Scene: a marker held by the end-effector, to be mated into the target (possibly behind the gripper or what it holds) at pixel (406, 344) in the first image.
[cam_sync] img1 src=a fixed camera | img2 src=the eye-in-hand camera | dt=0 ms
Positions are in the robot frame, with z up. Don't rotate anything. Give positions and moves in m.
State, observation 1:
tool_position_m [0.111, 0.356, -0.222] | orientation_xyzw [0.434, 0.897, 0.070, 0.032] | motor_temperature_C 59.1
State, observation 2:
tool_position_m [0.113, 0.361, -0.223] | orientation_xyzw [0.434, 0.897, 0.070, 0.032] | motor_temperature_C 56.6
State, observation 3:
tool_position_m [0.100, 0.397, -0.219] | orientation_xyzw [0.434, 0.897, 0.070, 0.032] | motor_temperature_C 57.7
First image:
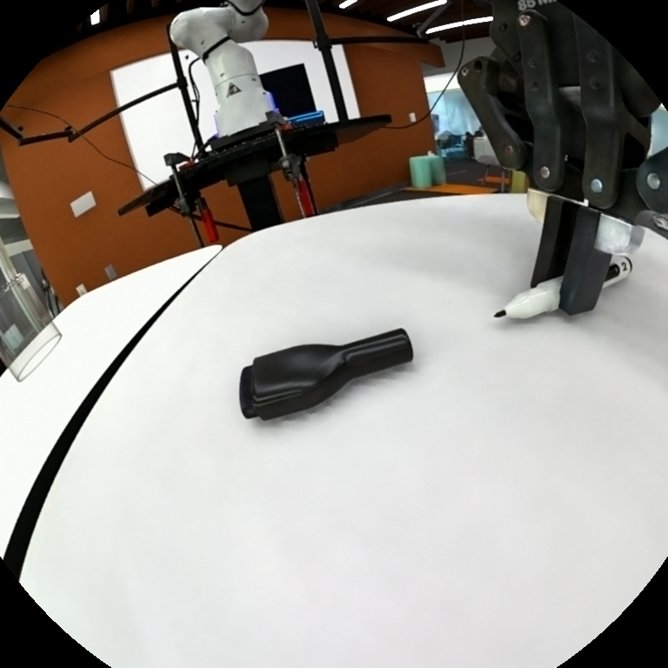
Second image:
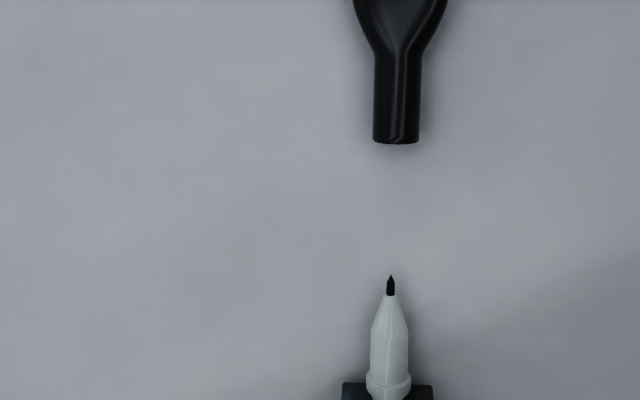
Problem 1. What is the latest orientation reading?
[0.434, 0.897, 0.070, 0.032]
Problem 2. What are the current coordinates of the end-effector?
[0.100, 0.397, -0.219]
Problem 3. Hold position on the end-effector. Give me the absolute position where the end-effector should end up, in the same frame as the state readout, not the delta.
[0.100, 0.397, -0.219]
